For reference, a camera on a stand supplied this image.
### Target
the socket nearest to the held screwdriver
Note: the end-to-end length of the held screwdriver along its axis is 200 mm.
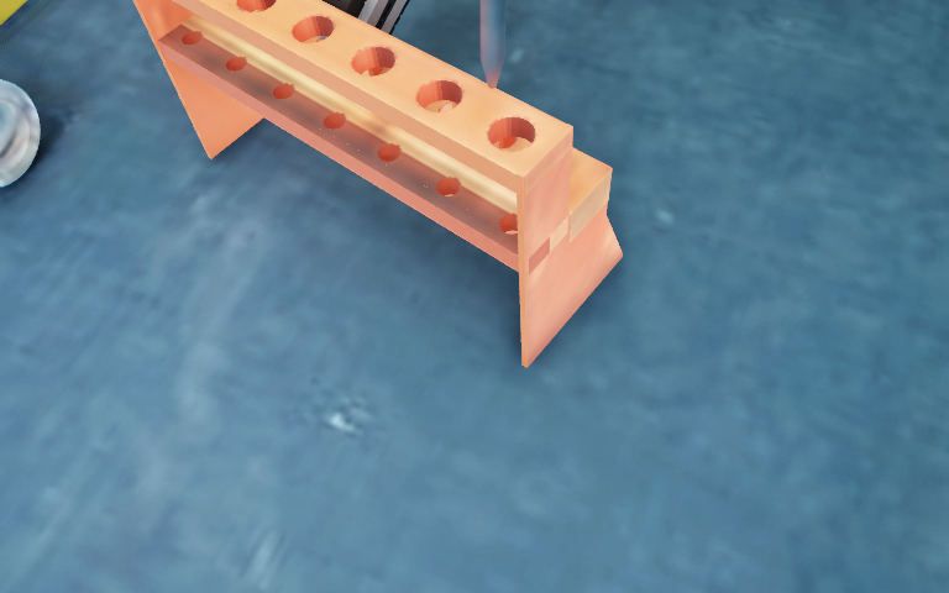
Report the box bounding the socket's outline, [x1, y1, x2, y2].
[488, 116, 535, 150]

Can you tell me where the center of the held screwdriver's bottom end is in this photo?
[492, 85]

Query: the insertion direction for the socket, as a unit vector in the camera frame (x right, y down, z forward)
[0.06, 0.56, 0.83]

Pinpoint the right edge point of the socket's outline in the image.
[535, 131]

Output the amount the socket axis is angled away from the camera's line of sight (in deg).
45

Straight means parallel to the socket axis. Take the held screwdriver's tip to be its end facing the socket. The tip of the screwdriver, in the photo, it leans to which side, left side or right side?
left

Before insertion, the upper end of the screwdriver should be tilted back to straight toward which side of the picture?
Left

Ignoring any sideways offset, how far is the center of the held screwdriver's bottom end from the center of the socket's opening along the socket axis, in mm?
16.5 mm

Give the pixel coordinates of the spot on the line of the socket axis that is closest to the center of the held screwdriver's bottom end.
[510, 85]

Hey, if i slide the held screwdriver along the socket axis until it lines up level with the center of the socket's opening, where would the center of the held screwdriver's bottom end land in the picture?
[495, 133]

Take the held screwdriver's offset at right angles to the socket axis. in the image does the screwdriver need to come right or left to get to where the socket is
right

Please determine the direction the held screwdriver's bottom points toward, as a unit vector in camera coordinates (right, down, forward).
[0.01, 0.54, 0.84]
